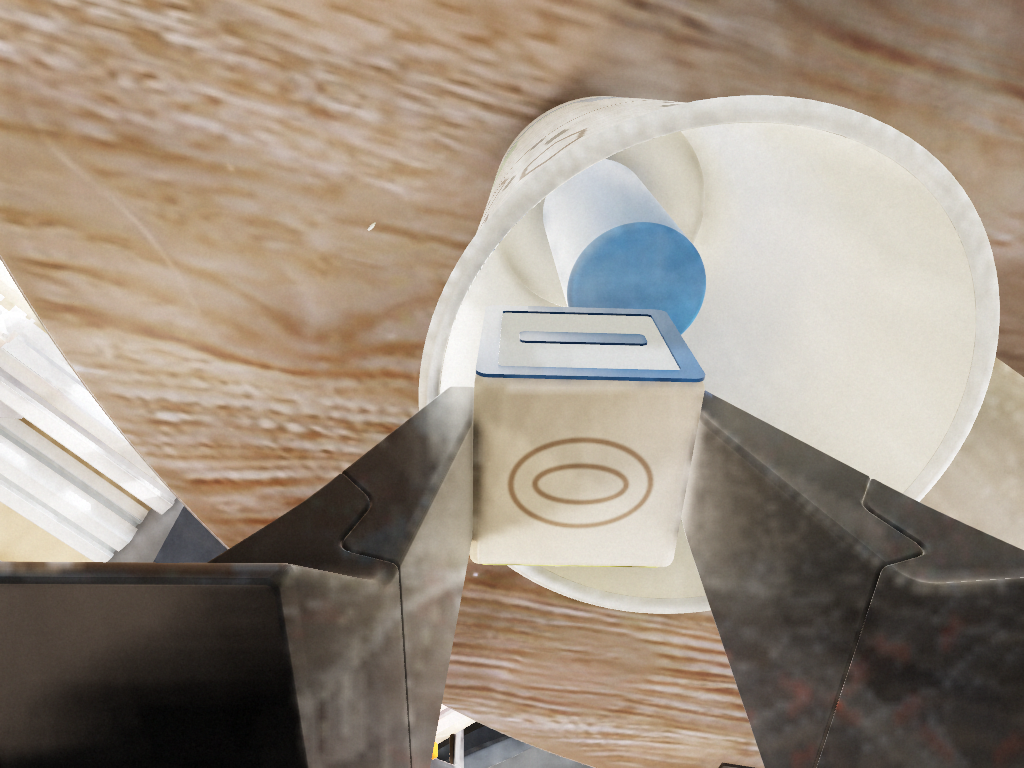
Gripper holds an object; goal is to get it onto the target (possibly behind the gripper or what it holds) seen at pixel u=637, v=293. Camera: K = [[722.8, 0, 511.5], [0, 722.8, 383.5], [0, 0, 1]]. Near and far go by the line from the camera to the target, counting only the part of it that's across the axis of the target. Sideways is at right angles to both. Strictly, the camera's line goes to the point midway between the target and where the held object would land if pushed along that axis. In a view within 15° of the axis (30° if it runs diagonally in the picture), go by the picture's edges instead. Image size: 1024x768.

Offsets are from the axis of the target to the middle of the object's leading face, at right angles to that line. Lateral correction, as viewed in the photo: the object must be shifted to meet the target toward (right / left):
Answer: Right

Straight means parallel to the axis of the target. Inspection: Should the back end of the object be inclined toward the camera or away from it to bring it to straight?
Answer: The back end should be inclined 3.5° away from the camera.

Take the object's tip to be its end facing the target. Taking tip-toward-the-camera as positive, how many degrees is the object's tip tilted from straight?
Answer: -3.5 degrees
